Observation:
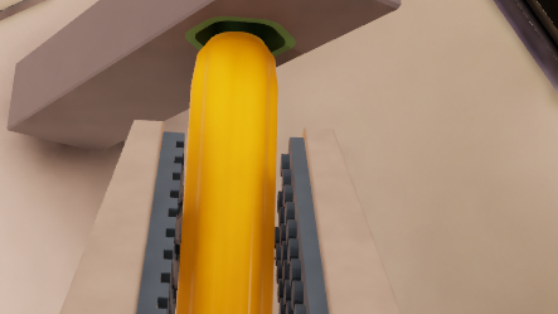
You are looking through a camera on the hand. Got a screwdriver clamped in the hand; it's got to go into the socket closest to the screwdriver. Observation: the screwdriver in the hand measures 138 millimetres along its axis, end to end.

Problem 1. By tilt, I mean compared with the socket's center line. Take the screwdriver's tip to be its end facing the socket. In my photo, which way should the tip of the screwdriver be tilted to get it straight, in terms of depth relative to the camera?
Toward the camera
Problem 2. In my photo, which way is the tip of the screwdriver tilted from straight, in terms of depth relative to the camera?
Away from the camera
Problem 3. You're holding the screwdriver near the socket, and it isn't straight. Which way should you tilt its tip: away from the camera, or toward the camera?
toward
